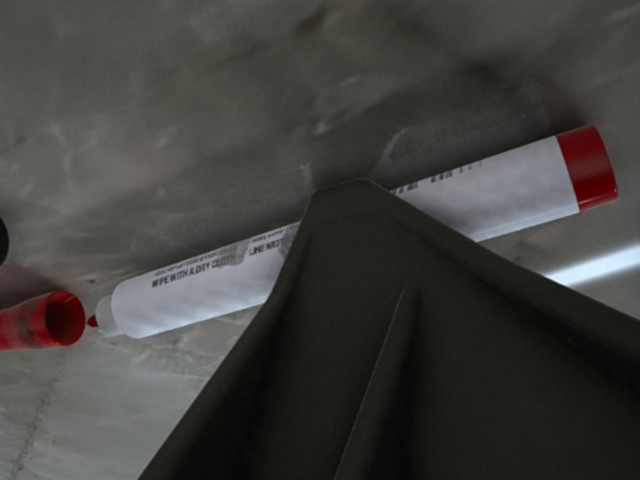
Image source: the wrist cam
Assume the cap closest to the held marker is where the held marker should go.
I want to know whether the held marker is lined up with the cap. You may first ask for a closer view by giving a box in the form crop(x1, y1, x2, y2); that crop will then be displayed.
crop(0, 210, 210, 420)
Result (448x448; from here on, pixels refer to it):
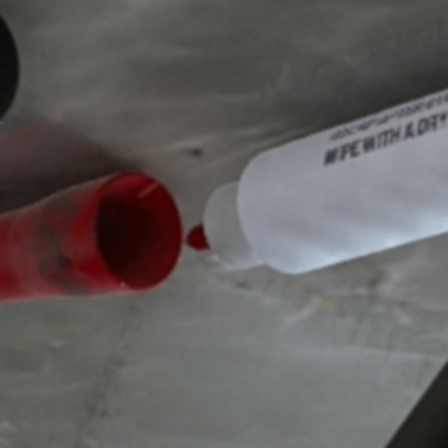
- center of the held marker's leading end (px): (186, 242)
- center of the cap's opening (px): (139, 230)
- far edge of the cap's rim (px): (179, 222)
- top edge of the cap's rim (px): (129, 176)
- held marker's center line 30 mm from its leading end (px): (393, 177)
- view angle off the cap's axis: 45 deg
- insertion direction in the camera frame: [-0.92, 0.21, 0.33]
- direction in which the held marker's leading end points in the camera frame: [-0.88, 0.28, 0.39]
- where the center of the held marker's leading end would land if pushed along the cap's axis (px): (140, 251)

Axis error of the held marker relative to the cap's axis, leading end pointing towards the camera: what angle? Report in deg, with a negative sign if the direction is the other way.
-4

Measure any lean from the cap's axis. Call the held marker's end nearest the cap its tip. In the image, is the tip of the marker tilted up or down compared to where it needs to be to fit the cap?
down

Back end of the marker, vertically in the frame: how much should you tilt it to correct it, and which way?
4°, down

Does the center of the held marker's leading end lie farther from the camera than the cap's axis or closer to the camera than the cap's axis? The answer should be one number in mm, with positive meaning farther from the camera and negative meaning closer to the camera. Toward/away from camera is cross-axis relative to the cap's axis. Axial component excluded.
-1

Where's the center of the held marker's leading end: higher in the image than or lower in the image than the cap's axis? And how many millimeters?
lower, 2 mm
